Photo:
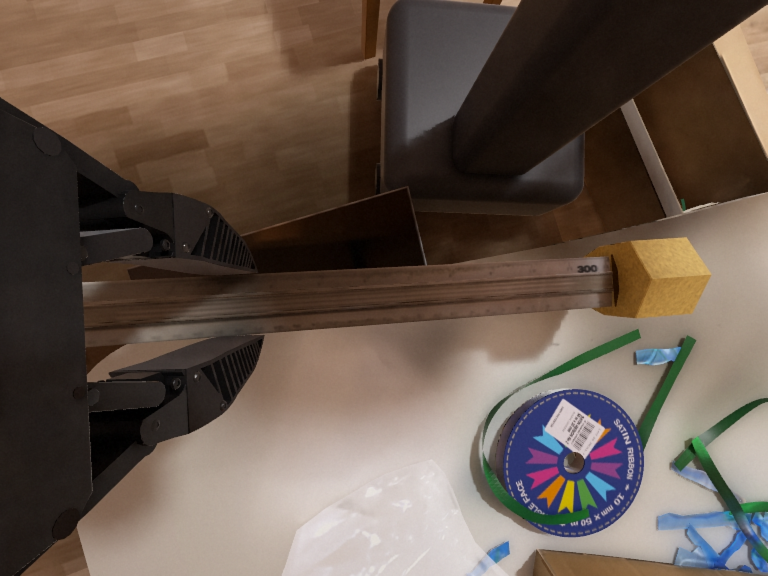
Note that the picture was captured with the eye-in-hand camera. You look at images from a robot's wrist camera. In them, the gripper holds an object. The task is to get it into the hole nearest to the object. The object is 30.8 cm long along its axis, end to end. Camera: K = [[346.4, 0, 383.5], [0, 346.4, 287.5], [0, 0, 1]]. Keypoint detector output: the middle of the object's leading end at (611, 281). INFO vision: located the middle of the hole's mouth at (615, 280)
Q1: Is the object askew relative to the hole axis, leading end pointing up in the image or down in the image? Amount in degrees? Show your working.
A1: Leading end at (611, 281)
50 mm back along its center line: (539, 286)
If it were straight, that would be at (535, 287)
The difference has a component of 0.7 px up in the image
At about 1.64 px/mm, that's 0.7 / 1.64 = 0.4 mm
Its rear end leans asin(0.4 / 50) = 0° that way
So: 0°
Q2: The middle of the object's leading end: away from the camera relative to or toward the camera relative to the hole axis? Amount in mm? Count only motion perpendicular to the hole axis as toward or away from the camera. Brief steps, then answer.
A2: Leading end at (611, 281), hole at (615, 280)
Gap along the axis ≈ 3.3 mm
Pushed straight in, it lands at (616, 281)
Its miss has a component of 0.5 px toward the camera
Scale that way ≈ 1.19 px/mm
Offset = 0.5 / 1.19 = 0.4 mm
So: toward, 0.4 mm
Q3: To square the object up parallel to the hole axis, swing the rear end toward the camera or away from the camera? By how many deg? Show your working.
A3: If it were straight, the object would be seen about 52° from end-on
It's seen about 47° from end-on
Its rear end leans 52 - 47 = 5° toward the camera, so its leading end points away from the camera
So: away, 5°
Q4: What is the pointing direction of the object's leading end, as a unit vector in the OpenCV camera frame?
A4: [0.98, -0.06, 0.17]
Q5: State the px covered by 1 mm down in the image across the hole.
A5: 1.6
